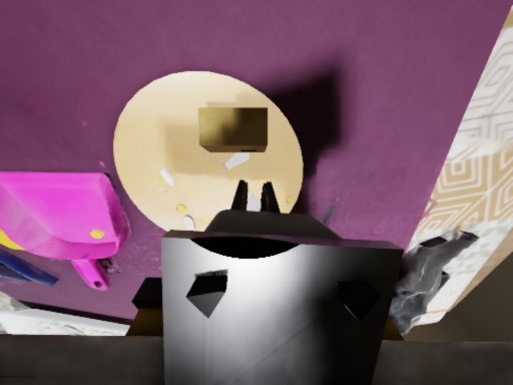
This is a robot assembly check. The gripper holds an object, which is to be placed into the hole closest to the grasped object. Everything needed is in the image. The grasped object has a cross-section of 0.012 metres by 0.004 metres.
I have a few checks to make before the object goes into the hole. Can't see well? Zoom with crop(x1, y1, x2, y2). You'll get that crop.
crop(200, 120, 310, 230)
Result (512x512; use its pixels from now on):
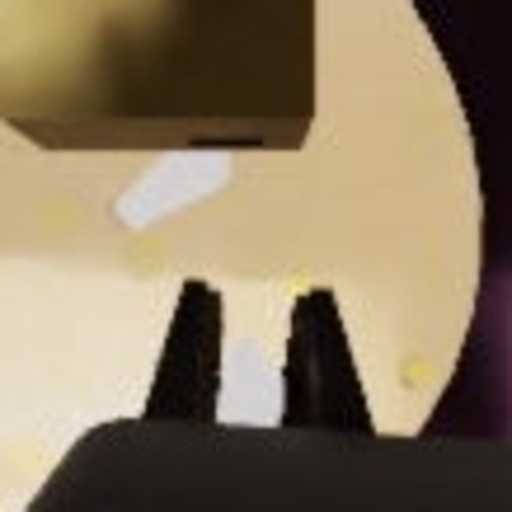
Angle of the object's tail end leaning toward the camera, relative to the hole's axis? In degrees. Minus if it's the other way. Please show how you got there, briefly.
If it were straight, the object would be seen about 93° from end-on
It's seen about 95° from end-on
Its tail end leans 95 - 93 = 2° away from the camera, so its leading end points toward the camera
Final answer: -2
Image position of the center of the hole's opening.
(225, 142)
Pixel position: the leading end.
(246, 334)
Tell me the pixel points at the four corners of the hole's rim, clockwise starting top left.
(187, 138), (262, 138), (262, 145), (190, 145)
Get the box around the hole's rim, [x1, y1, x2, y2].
[187, 138, 262, 145]
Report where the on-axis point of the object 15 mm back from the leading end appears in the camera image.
(249, 417)
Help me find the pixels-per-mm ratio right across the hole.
5.2
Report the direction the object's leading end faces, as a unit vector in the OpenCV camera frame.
[-0.04, -1.00, -0.09]
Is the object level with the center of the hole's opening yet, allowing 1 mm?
no
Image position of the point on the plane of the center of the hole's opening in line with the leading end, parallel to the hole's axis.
(243, 125)
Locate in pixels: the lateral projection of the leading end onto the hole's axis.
(228, 330)
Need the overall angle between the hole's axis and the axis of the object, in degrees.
2°
